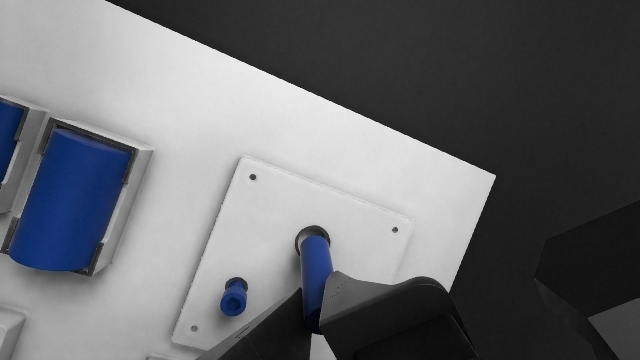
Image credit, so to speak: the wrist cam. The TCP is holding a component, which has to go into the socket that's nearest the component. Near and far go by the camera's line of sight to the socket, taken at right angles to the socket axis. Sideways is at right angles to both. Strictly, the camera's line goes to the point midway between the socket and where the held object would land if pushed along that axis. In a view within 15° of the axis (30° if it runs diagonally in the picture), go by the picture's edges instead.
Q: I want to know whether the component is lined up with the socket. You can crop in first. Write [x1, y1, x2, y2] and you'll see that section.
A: [250, 170, 400, 320]
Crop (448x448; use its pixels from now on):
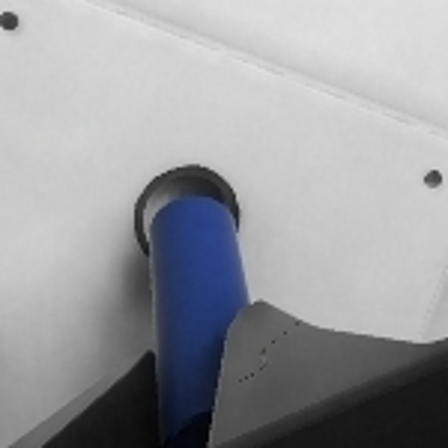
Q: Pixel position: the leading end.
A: [192, 230]
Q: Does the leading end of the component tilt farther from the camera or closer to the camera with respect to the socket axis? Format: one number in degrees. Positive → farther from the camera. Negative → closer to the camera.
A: -16
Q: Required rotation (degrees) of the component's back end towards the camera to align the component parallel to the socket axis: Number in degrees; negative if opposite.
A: 16
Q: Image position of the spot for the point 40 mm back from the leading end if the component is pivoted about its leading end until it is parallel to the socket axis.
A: [237, 317]
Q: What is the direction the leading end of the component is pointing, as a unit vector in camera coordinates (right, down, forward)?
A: [-0.10, -0.42, 0.90]
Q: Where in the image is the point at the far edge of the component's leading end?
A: [210, 260]
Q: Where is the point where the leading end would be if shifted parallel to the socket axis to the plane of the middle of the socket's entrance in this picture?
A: [185, 217]
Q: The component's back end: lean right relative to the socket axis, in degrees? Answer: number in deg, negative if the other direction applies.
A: -13
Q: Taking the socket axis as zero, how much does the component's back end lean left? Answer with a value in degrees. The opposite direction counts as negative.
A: 13
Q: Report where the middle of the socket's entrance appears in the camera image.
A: [187, 218]
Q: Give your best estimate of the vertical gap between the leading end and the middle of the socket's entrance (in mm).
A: 7.9 mm
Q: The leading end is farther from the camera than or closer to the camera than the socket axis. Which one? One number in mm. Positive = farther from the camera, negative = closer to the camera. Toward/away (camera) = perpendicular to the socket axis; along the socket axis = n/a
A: -0.3
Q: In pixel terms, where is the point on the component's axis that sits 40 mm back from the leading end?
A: [213, 401]
